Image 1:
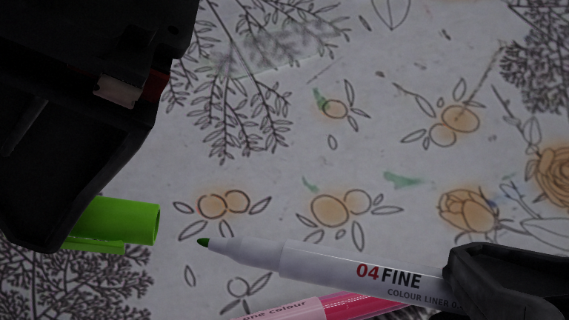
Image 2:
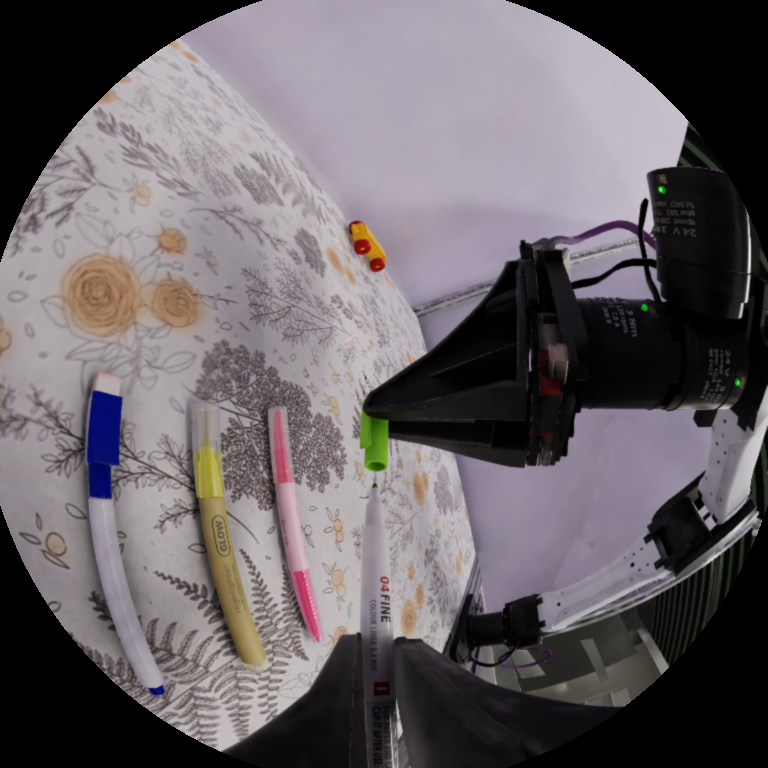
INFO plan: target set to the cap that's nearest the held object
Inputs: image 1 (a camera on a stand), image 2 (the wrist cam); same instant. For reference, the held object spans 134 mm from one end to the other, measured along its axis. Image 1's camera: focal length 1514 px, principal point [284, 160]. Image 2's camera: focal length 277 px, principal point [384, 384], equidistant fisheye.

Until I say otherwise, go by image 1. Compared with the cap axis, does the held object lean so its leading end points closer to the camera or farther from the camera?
farther
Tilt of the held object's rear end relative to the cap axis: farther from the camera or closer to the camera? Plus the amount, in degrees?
closer, 12 degrees
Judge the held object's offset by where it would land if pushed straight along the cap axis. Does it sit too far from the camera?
No.
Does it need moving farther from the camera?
Yes.
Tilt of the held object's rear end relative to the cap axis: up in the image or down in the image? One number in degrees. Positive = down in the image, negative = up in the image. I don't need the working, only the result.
4
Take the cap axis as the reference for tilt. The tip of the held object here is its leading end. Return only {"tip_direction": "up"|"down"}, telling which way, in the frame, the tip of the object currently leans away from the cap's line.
{"tip_direction": "up"}
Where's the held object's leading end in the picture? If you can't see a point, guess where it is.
[196, 240]
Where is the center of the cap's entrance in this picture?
[156, 225]
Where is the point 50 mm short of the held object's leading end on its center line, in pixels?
[384, 278]
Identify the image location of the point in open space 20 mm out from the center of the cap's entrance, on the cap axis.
[231, 235]
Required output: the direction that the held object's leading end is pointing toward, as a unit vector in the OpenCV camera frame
[-0.96, -0.18, 0.22]
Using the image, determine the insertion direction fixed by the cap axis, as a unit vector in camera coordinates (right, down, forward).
[-0.99, -0.13, 0.01]
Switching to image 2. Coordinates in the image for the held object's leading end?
[374, 482]
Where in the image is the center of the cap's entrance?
[375, 466]
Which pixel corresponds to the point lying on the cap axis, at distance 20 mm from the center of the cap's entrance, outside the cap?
[374, 506]
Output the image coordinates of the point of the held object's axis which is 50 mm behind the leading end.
[375, 597]
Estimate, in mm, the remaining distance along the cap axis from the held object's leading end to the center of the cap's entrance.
11.4 mm
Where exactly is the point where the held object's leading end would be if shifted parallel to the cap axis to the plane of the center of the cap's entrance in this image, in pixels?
[375, 460]
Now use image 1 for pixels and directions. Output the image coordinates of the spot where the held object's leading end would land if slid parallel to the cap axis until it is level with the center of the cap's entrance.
[153, 234]
